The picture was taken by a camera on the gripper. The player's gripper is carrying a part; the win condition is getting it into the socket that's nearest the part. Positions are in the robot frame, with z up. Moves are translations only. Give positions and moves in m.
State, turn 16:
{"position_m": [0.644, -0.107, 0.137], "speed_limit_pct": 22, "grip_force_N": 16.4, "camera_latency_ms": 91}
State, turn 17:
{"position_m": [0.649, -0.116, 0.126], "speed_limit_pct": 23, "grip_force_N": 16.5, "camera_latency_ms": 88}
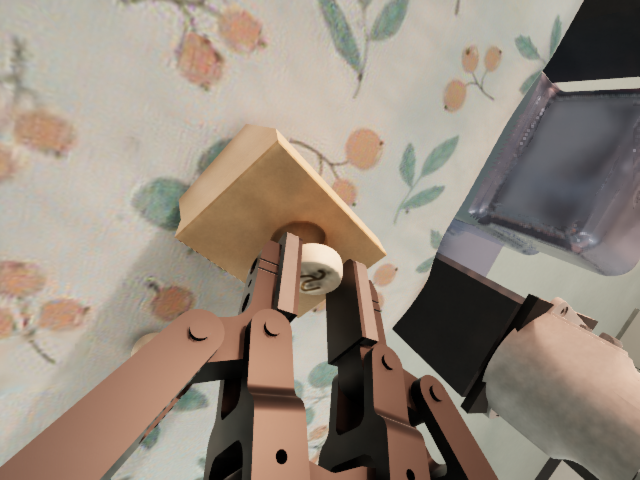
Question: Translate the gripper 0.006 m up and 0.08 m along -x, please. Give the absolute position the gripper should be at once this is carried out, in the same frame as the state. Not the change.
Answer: [0.569, -0.116, 0.132]
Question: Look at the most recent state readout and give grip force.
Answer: 16.5 N
